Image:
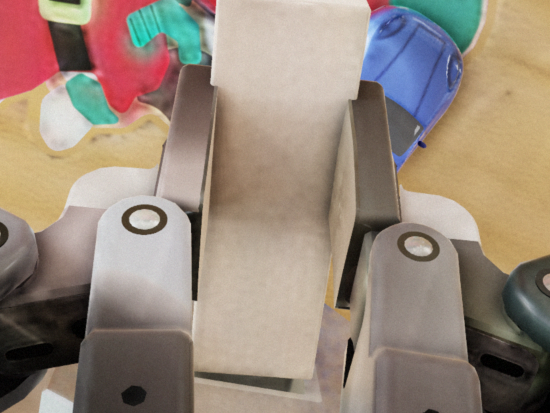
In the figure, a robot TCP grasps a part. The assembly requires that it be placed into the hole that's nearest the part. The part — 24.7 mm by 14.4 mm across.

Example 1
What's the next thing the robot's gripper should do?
Tilt the part's rear end 6 degrees to the right and 9 degrees away from the viewer, pivoting on its leading end. Move the part 0.0021 m to the left. Then guide it straight in.

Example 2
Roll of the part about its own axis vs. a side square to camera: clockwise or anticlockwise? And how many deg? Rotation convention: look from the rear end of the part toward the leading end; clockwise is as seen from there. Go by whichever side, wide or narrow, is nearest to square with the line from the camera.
Anticlockwise, 3 degrees

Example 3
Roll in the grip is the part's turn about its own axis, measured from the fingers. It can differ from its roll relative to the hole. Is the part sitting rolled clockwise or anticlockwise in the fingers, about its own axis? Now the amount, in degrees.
0 degrees
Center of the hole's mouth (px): [239, 362]
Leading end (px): [251, 354]
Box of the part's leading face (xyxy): [188, 329, 312, 381]
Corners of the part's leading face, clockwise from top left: [194, 329], [308, 338], [312, 381], [188, 372]
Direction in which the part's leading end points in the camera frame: [-0.12, 0.88, 0.45]
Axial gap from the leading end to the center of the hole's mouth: 0.0025 m
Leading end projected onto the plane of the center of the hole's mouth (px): [248, 365]
